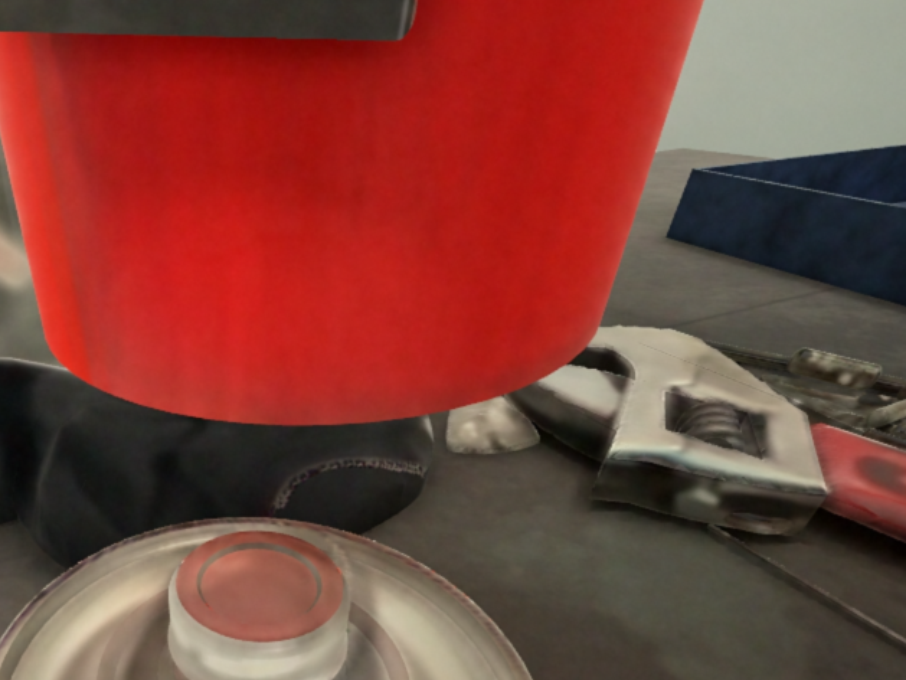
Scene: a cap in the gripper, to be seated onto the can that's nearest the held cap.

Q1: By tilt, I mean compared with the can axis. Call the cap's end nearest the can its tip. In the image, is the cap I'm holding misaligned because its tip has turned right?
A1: Yes
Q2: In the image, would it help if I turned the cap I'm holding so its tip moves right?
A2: No
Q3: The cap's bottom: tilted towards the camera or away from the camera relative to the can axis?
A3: Away
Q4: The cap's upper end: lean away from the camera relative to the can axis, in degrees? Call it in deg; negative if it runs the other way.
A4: -2
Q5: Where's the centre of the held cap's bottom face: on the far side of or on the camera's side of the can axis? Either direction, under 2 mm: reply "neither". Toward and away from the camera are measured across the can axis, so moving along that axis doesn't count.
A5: Far side
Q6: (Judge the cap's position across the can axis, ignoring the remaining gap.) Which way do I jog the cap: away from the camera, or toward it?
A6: toward
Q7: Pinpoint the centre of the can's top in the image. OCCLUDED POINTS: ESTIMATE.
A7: x=258, y=580
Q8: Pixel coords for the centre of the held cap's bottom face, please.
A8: x=304, y=289
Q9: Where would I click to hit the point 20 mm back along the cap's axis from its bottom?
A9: x=312, y=59
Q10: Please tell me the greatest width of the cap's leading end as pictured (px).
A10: 557 px
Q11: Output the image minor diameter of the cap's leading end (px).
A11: 209 px
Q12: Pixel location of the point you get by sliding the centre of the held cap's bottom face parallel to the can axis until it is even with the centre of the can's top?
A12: x=288, y=513
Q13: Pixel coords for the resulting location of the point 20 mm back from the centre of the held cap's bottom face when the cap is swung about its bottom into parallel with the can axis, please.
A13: x=321, y=58
